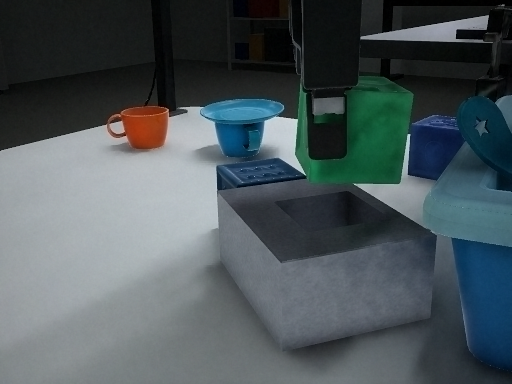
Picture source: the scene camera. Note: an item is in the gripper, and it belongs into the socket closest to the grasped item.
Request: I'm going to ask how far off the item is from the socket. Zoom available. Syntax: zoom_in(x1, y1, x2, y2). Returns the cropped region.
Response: zoom_in(220, 0, 500, 280)
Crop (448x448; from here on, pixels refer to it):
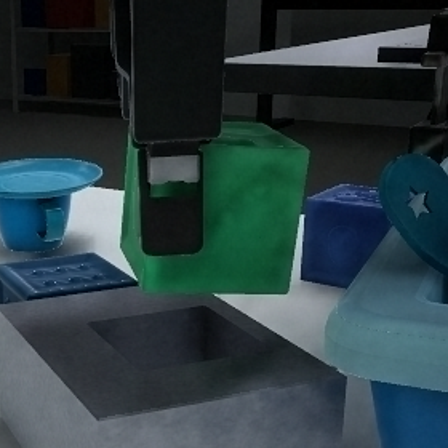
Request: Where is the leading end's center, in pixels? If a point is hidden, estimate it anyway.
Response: (199, 271)
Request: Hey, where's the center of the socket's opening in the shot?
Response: (175, 335)
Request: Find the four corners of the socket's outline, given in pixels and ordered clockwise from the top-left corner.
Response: (85, 322), (205, 305), (273, 349), (140, 371)
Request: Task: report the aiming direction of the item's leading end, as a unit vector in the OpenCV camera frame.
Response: [-0.05, 0.94, 0.35]
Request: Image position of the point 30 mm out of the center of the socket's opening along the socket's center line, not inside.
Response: (176, 262)
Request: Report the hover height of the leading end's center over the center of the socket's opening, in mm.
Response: 26 mm
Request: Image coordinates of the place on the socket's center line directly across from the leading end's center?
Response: (176, 272)
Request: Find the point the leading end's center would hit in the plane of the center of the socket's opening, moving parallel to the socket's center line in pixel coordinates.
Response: (197, 334)
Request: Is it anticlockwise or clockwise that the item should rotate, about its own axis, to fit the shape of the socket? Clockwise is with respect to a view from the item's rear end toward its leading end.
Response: anticlockwise
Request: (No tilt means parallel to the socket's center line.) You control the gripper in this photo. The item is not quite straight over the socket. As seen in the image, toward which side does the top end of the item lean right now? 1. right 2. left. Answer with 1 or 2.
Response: 1
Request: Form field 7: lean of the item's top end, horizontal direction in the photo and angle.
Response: Right, 4°
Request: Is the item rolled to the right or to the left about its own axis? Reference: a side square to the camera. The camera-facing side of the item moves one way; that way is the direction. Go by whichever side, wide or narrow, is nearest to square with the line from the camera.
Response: right
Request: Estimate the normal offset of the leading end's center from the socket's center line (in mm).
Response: 9 mm
